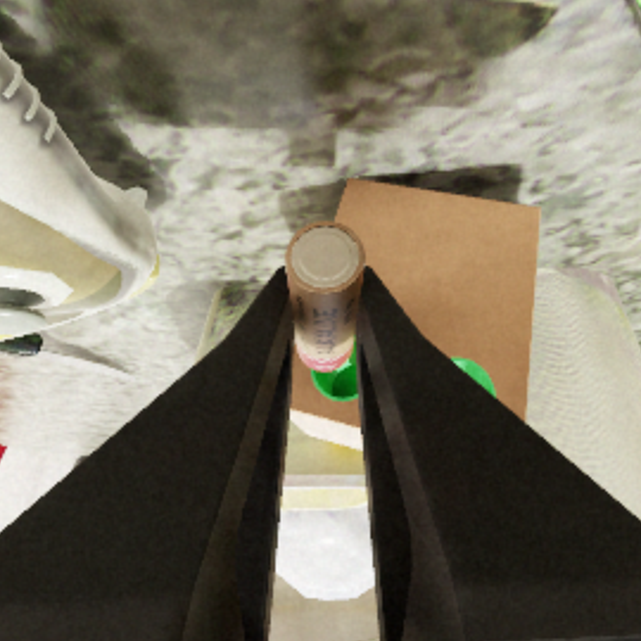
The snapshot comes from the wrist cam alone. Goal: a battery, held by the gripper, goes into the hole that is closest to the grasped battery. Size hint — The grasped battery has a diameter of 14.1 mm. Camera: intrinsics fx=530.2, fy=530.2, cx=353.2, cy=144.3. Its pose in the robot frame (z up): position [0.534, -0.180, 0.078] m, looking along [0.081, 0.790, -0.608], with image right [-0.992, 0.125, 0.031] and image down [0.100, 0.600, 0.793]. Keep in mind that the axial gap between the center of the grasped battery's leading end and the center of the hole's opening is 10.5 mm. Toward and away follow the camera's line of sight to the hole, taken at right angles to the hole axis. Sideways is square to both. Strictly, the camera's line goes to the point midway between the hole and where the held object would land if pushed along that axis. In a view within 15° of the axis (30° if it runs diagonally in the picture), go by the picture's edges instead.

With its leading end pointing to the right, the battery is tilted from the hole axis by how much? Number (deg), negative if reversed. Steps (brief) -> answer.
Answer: Leading end at (325, 344)
50 mm back along its center line: (325, 255)
If it were straight, that would be at (277, 258)
The difference has a component of 42.6 px to the right
At about 5.76 px/mm, that's 42.6 / 5.76 = 7.4 mm
Its back end leans asin(7.4 / 50) = 9° that way, so its leading end points to the left
Answer: -9

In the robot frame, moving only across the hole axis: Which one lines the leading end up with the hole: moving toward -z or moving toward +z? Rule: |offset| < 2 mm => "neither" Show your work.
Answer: Move to the right ≈ 1.6 mm, along [-0.88, 0.00, -0.47]
Move further from the camera ≈ -3.7 mm, along [0.47, 0.00, -0.88]
z: 1.6 × -0.47 + -3.7 × -0.88 = 2.5 mm
Answer: +z

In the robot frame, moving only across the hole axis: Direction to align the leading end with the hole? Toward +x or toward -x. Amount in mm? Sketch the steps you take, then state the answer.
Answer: Move to the right ≈ 1.6 mm, along [-0.88, 0.00, -0.47]
Move further from the camera ≈ -3.7 mm, along [0.47, 0.00, -0.88]
x: 1.6 × -0.88 + -3.7 × 0.47 = -3.1 mm
Answer: -x, 3.1 mm

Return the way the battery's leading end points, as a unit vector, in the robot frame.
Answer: [0.17, 0.99, 0.00]

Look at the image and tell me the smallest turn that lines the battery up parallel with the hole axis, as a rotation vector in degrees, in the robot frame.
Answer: [0, 0, 10]

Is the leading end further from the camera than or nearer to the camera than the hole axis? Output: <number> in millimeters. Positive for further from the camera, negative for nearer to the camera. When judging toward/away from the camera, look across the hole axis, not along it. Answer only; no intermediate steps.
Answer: 3.7

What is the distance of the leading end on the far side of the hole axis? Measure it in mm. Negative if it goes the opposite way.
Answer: 3.7

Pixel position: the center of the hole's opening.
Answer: (343, 365)

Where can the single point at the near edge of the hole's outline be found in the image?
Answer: (358, 393)

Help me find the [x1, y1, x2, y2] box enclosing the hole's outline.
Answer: [313, 334, 373, 397]

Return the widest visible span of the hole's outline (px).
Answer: 64 px

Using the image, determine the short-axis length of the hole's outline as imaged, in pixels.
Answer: 59 px

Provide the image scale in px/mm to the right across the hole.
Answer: 3.9

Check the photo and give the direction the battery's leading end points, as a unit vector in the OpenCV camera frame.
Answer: [-0.04, 0.61, 0.79]

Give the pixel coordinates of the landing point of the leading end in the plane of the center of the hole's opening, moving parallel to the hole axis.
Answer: (331, 355)
